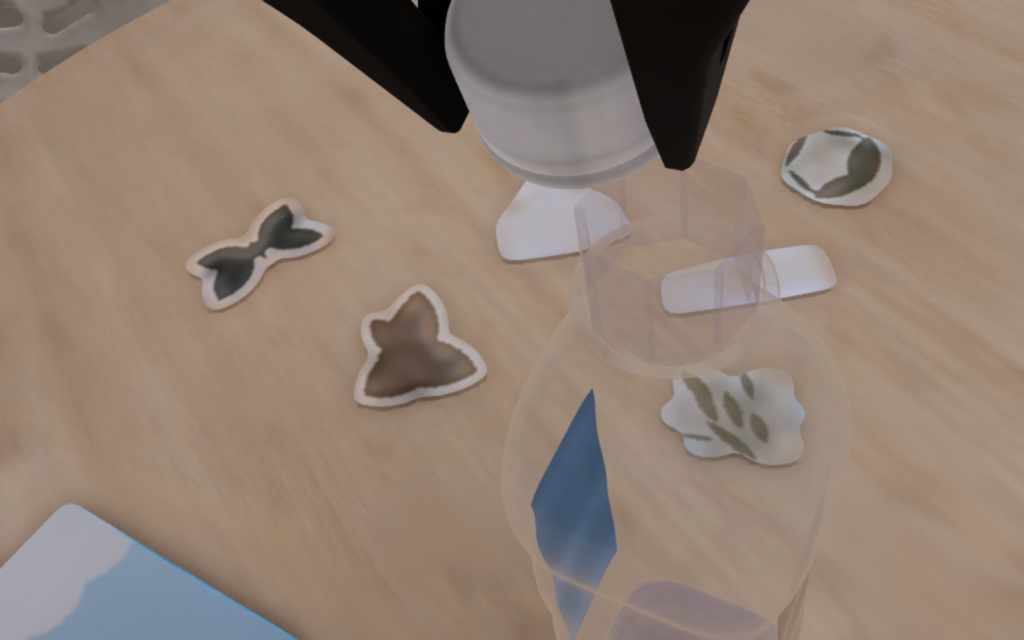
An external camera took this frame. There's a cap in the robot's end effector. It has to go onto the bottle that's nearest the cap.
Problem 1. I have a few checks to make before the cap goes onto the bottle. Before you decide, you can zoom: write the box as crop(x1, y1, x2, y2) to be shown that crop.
crop(370, 0, 880, 510)
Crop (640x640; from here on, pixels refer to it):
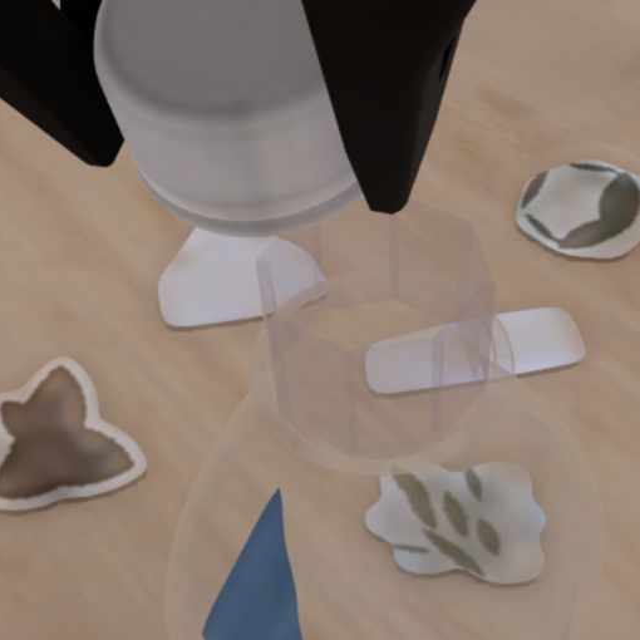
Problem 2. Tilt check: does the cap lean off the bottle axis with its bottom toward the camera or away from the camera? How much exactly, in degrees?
13 degrees away
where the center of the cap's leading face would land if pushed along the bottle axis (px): (274, 177)
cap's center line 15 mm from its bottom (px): (247, 47)
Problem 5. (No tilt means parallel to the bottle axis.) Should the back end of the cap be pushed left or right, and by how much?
Right, 4°
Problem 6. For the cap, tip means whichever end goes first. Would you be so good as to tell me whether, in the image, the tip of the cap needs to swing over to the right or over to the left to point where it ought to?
It needs to swing 4° over to the left.
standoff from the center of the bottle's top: 6 mm
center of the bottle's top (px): (371, 271)
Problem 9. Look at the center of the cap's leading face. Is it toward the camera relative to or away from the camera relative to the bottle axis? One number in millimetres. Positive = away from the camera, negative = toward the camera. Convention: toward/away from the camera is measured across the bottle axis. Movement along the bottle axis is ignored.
18
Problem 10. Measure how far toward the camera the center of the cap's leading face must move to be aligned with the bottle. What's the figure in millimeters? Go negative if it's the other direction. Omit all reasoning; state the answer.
18
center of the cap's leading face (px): (269, 135)
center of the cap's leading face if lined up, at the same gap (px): (370, 228)
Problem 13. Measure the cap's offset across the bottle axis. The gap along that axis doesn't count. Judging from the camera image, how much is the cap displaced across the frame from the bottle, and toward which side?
11 mm toward the left
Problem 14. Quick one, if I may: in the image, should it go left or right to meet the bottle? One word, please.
right
